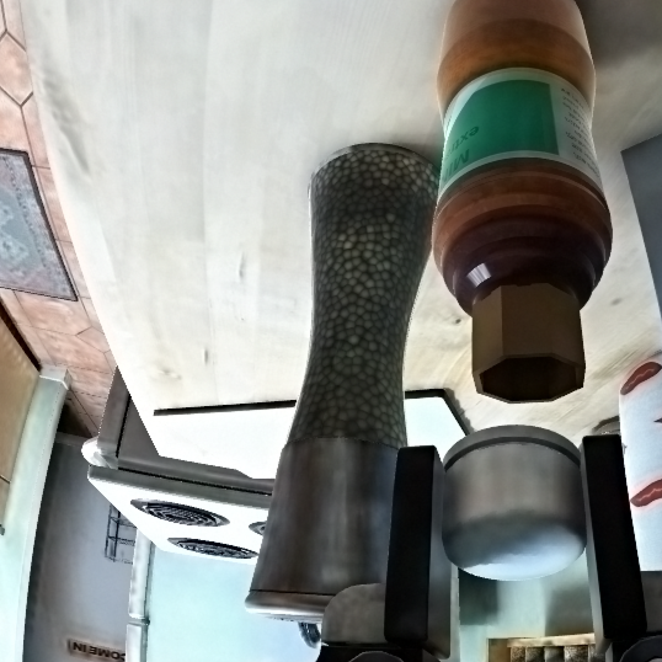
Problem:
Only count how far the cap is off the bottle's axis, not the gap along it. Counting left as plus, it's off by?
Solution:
4.3 mm

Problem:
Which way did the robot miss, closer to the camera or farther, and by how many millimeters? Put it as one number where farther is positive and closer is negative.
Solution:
+8.5 mm

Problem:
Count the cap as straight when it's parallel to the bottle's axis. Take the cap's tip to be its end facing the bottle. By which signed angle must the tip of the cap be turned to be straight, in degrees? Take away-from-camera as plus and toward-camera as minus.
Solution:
-20°

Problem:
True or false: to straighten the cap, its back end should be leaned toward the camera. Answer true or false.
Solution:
false

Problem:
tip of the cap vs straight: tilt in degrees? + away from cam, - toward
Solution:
+20°
